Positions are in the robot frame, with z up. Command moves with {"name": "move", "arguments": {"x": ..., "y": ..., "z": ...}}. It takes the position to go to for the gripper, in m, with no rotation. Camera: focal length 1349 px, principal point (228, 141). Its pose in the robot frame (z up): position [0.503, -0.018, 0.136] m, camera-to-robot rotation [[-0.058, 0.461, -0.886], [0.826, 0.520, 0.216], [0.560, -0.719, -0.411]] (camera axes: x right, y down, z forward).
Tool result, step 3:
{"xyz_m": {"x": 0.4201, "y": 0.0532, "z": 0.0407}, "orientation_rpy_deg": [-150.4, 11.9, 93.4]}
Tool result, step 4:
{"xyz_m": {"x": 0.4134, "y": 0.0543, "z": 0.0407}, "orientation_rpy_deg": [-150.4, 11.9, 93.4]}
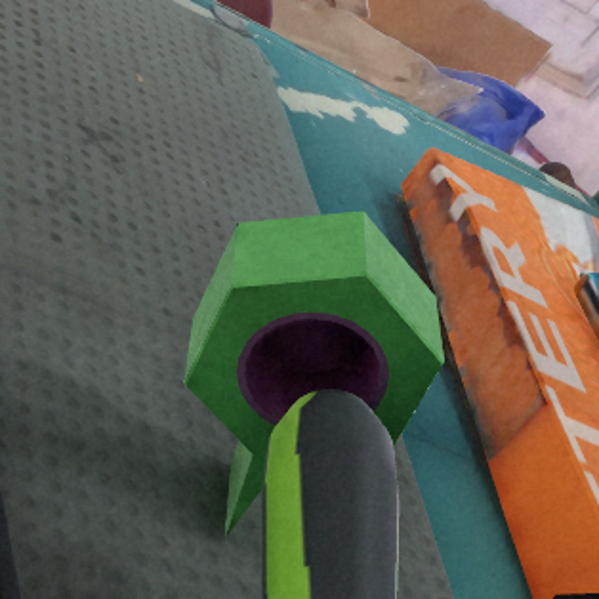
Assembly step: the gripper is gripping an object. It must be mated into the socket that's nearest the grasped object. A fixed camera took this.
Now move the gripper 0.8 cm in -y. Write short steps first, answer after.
Now at {"x": 0.4134, "y": 0.0543, "z": 0.0407}
Move by {"x": 0.0000, "y": -0.0080, "z": 0.0000}
x: 0.4134 + 0.0000 = 0.4134
y: 0.0543 - 0.0080 = 0.0463
z: 0.0407 + 0.0000 = 0.0407
Answer: {"name": "move", "arguments": {"x": 0.4134, "y": 0.0463, "z": 0.0407}}

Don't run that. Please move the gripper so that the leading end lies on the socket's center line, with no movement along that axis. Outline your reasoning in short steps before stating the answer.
Now at {"x": 0.4134, "y": 0.0543, "z": 0.0407}
Move by {"x": 0.0000, "y": -0.0006, "z": -0.0035}
x: 0.4134 + 0.0000 = 0.4134
y: 0.0543 - 0.0006 = 0.0537
z: 0.0407 - 0.0035 = 0.0372
Answer: {"name": "move", "arguments": {"x": 0.4134, "y": 0.0537, "z": 0.0372}}
